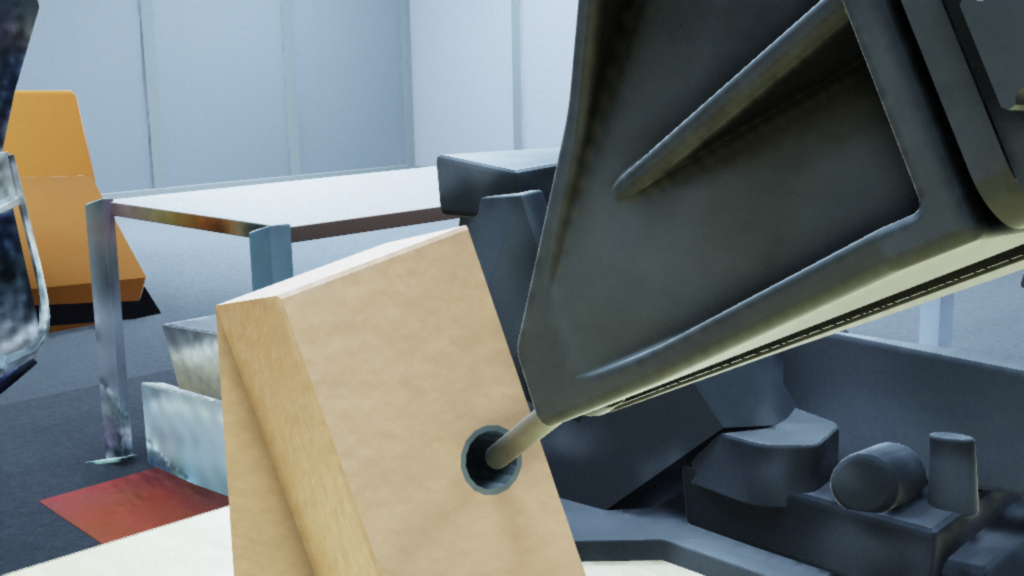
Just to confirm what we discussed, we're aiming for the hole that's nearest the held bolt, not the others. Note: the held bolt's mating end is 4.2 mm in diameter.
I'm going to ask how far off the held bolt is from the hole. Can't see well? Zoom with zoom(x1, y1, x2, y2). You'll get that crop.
zoom(430, 400, 590, 560)
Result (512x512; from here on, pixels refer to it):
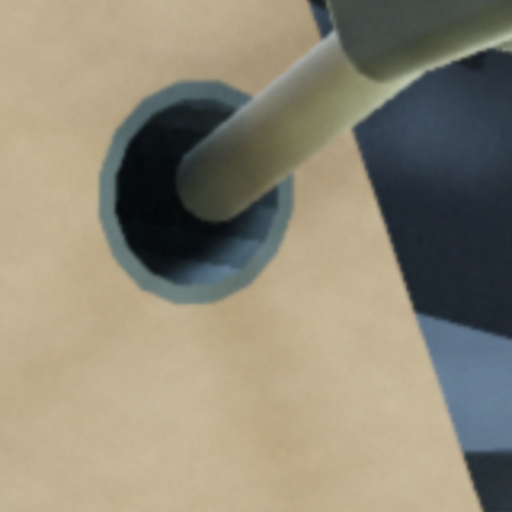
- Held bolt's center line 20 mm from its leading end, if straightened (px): (400, 216)
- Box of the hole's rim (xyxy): [115, 99, 277, 285]

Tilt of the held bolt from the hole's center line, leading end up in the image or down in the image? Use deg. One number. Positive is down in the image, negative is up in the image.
17

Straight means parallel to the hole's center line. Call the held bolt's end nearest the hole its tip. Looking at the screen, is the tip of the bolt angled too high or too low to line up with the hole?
Too low

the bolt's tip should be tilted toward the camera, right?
yes

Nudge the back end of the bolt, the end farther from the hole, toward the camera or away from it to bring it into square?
Away from it
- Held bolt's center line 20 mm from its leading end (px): (335, 85)
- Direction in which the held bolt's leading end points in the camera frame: [-0.33, 0.38, 0.86]
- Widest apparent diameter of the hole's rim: 190 px
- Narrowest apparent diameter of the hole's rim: 162 px
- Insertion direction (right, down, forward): [-0.49, 0.06, 0.87]
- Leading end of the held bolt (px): (207, 188)
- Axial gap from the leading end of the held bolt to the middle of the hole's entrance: 1.1 mm
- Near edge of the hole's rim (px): (115, 179)
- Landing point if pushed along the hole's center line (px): (197, 186)
